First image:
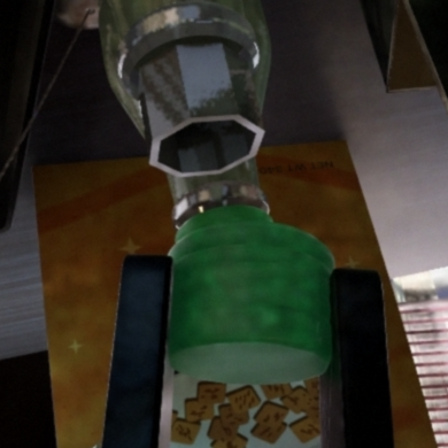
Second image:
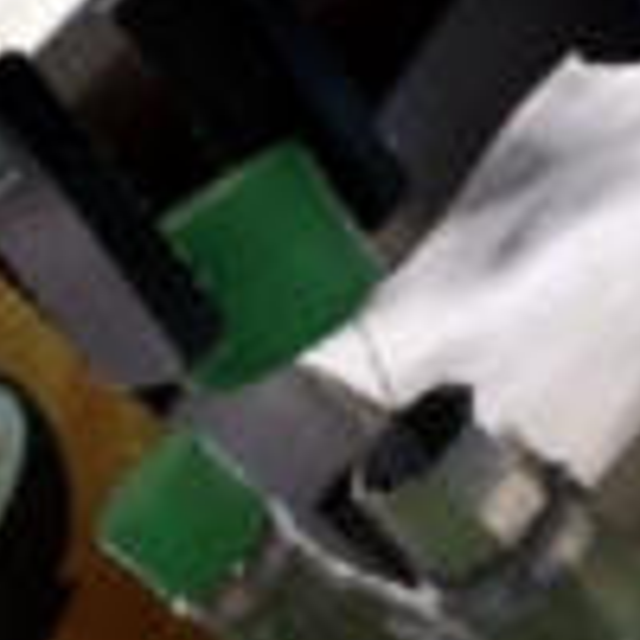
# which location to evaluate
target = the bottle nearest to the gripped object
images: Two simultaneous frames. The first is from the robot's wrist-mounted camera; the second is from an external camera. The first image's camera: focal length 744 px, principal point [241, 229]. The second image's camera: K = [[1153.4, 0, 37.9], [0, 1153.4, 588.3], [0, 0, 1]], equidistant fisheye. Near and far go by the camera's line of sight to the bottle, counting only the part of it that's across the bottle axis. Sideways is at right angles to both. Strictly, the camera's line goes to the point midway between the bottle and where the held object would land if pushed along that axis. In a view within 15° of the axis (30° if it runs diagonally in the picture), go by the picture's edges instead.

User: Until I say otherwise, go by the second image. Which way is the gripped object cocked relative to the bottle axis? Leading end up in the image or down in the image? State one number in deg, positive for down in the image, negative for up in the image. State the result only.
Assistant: +12
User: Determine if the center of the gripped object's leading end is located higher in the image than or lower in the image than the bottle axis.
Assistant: Lower
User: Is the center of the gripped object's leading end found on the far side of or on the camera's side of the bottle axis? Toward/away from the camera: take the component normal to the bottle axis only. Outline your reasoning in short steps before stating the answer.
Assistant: The second image: leading end at [291, 335], bottle at [413, 440]
The first image: leading end at [250, 252], bottle at [206, 147]
Let g be the gap along the axis, d the offset away from the second image's camera, and s the offset downward in the second image
s ≈ 1.5 mm
In the second image it looks 17.7 mm out along the axis: 0.91 g + 0.42 d = 17.7
In the first image it looks 3.5 mm across the axis (right is positive): -0.55 d + 0.83 s = 3.5
Solving: g = 21.3 mm, d = -4.1 mm
So: Camera's side
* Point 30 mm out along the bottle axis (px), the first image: [240, 313]
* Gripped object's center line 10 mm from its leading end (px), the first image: [249, 313]
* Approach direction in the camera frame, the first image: [-0.19, -0.90, 0.40]
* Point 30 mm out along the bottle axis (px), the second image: [241, 267]
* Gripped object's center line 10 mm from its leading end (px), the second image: [242, 261]
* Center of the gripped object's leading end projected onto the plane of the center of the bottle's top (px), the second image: [413, 459]
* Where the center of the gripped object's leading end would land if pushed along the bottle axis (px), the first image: [225, 136]
